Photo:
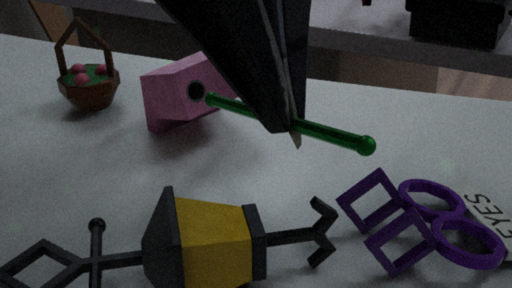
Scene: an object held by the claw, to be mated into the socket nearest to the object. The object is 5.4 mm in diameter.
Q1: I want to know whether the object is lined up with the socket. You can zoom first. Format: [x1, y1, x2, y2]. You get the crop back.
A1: [160, 70, 260, 170]
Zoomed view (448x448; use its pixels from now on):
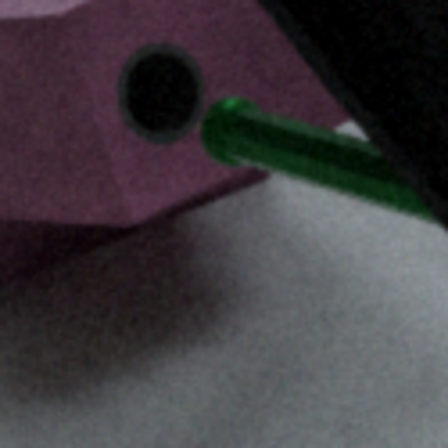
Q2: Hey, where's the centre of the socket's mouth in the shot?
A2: (161, 93)
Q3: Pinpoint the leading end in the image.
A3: (216, 125)
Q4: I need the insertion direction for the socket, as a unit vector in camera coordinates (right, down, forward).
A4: [-0.56, -0.06, 0.83]
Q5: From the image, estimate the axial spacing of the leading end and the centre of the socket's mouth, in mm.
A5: 7
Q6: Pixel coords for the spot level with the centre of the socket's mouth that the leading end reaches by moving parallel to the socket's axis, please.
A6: (174, 125)
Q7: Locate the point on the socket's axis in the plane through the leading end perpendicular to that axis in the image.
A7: (203, 92)
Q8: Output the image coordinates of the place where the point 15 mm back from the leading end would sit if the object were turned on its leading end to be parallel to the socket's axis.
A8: (317, 125)
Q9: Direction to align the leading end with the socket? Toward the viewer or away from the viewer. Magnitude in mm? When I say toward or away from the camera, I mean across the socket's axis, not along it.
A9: 1 mm toward
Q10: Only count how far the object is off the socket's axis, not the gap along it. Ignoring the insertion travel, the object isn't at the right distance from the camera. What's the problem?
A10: It's too far from the camera.
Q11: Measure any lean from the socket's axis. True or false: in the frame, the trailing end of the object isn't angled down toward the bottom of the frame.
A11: False
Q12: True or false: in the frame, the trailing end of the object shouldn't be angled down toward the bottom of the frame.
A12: True
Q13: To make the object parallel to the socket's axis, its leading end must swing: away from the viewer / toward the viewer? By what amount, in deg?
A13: 3° away
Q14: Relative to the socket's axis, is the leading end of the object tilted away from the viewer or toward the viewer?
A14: Toward
